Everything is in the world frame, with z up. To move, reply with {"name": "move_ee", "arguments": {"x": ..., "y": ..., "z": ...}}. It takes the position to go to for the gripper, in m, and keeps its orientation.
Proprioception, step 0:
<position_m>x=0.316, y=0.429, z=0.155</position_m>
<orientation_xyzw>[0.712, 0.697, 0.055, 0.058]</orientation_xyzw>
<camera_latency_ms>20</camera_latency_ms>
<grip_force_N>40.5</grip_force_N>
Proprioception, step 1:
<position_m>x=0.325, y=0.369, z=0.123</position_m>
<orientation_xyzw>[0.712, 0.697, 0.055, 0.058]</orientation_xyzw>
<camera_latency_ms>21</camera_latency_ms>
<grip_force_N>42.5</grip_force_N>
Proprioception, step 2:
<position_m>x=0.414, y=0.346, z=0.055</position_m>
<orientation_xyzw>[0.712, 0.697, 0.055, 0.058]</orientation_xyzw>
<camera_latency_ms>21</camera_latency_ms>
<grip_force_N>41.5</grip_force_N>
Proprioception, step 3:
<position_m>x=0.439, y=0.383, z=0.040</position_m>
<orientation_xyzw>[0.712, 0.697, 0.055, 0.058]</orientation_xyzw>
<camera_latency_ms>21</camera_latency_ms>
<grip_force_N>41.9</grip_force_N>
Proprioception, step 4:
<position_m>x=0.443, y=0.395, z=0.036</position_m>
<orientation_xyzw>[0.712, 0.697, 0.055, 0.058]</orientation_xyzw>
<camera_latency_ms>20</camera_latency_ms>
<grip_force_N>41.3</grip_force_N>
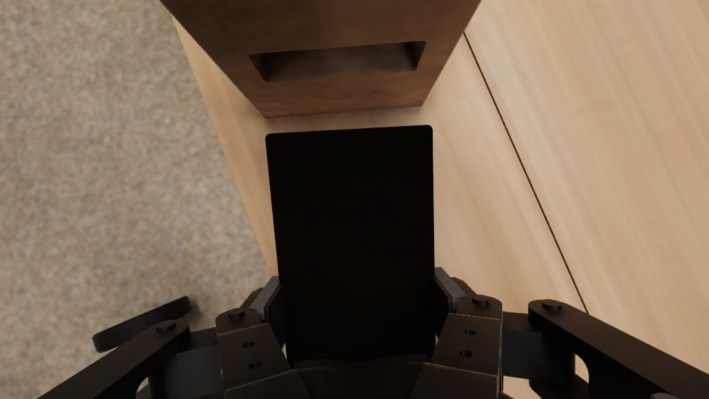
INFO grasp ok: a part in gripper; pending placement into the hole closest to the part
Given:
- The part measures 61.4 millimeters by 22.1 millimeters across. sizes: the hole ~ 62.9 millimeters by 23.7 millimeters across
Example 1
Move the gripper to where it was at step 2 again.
{"name": "move_ee", "arguments": {"x": 0.414, "y": 0.346, "z": 0.055}}
